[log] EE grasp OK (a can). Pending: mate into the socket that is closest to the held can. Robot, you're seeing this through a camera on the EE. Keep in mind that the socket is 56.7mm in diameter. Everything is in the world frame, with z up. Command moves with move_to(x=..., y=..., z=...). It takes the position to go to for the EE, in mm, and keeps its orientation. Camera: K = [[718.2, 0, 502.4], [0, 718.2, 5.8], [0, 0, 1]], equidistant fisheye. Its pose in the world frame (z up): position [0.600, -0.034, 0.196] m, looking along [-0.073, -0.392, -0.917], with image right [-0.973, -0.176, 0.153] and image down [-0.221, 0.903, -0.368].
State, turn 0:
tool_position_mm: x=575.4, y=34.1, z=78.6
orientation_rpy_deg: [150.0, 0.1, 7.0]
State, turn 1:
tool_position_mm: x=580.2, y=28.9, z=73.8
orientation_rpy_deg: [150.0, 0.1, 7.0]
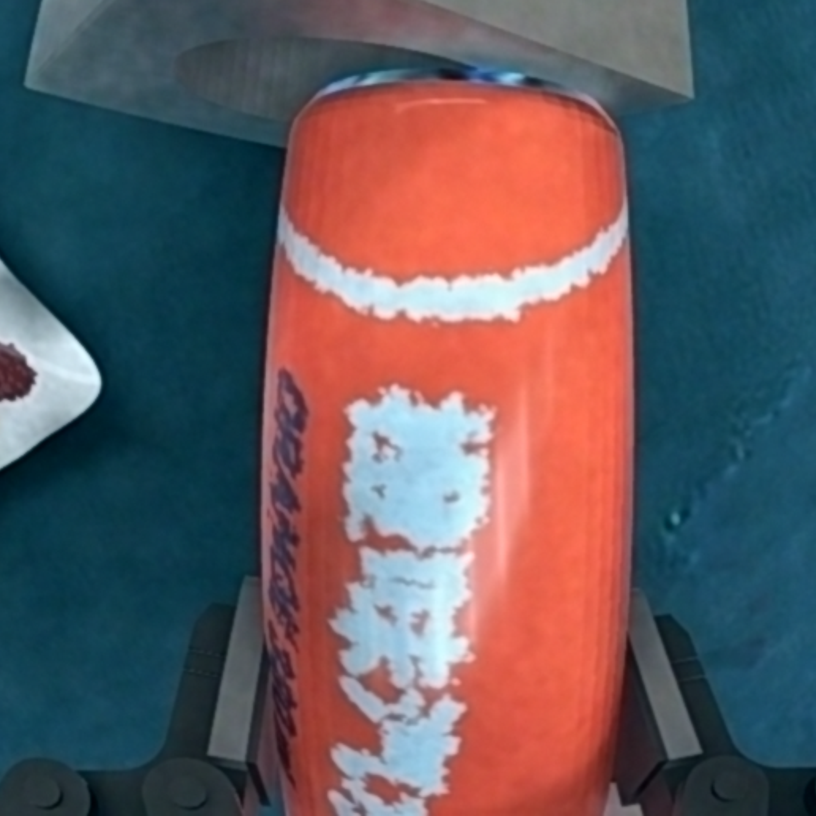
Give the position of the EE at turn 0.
x=575.4, y=34.1, z=78.6

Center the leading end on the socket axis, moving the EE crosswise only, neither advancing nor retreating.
move_to(x=599.8, y=32.2, z=74.2)
